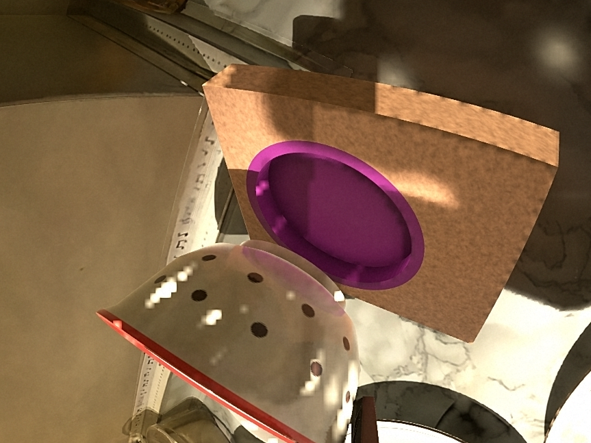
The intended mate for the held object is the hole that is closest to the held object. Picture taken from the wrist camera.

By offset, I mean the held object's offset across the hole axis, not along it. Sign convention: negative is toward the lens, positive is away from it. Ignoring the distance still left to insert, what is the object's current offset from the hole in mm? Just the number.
16
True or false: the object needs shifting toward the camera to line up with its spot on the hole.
True
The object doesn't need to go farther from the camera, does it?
No, it doesn't.
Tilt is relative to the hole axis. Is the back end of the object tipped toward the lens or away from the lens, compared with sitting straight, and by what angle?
Away from the lens, 5°
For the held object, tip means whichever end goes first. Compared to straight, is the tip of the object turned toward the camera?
Yes
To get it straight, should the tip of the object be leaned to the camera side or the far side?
Lean it 5° to the far side.
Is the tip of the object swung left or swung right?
It's swung left.
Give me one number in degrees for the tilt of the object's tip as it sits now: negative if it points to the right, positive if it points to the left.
+2°
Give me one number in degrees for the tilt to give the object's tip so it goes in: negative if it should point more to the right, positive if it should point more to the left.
-2°
